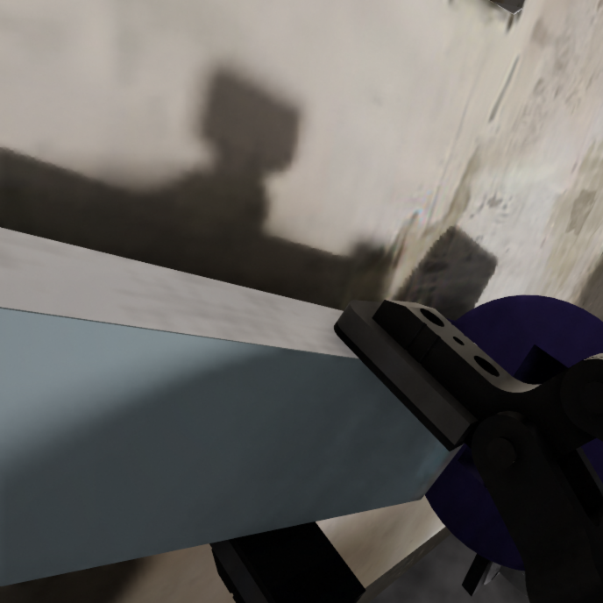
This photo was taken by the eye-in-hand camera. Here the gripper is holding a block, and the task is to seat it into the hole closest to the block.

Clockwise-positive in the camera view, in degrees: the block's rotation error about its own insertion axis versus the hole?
6°
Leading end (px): (448, 420)
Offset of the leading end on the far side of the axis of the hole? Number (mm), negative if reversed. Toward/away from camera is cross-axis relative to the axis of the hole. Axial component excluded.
13.2
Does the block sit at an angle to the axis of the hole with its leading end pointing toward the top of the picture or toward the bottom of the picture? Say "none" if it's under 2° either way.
none
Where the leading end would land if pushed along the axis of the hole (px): (486, 421)
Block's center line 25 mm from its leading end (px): (399, 420)
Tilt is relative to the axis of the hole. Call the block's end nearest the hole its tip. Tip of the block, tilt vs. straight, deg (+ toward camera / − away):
8°
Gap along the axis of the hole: 33.4 mm
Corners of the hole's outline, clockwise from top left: (534, 344), (584, 379), (502, 503), (457, 460)
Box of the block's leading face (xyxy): [391, 342, 512, 499]
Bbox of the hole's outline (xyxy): [457, 344, 584, 503]
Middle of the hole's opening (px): (518, 421)
